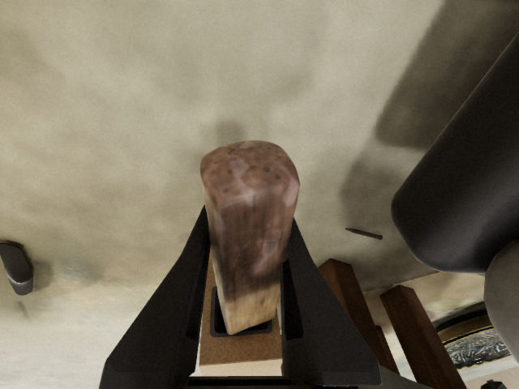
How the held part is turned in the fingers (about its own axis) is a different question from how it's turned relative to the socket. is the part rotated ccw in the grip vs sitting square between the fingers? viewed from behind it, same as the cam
yes

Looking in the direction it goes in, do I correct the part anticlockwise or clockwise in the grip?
clockwise

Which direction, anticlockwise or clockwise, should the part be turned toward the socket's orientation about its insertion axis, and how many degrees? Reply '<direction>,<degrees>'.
clockwise,15

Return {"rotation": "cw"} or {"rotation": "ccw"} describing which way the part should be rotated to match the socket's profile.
{"rotation": "cw"}

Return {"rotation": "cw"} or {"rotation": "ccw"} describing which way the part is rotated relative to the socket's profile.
{"rotation": "ccw"}

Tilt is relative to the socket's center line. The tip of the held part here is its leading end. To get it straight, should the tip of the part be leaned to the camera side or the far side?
Lean it 3° to the camera side.

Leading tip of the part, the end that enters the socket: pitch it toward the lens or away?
Toward the lens

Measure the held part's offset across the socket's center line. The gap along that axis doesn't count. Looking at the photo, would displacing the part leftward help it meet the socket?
Yes
